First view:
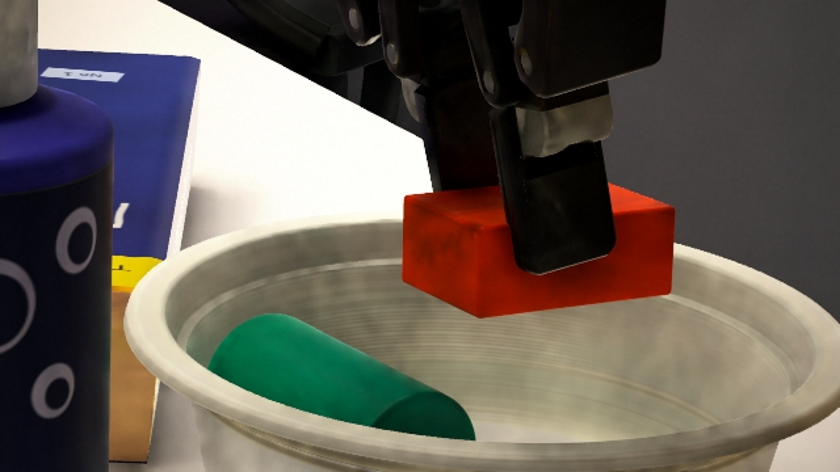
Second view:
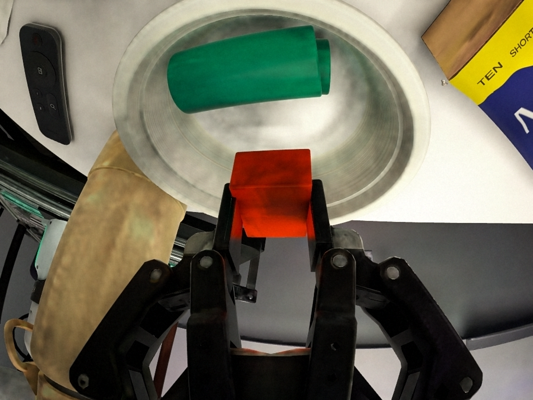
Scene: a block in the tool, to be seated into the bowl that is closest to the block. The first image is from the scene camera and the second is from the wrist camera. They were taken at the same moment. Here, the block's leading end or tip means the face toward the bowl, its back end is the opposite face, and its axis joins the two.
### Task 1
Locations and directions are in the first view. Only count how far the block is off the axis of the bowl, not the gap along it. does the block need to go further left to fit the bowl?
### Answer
yes
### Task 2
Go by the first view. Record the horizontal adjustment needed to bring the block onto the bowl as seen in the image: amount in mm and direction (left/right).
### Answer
9.3 mm left
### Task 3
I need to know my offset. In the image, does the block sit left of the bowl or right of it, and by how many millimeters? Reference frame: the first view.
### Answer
Right of it, 9.3 mm
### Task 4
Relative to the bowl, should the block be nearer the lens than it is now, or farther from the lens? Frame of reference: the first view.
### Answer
Nearer
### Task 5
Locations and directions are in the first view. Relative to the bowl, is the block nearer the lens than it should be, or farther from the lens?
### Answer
Farther
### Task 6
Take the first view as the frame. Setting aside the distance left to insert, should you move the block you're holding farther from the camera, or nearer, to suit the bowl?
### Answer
Nearer
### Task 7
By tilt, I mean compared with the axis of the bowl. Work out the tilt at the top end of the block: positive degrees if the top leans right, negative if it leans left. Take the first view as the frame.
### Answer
-2°
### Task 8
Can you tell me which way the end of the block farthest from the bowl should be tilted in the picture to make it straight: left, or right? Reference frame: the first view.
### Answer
Right
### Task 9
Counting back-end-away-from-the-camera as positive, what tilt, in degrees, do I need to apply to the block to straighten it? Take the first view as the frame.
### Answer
-3 degrees
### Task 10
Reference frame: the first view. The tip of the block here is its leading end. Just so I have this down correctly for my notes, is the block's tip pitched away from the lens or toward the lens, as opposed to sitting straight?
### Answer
Toward
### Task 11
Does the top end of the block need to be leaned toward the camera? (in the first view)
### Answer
Yes
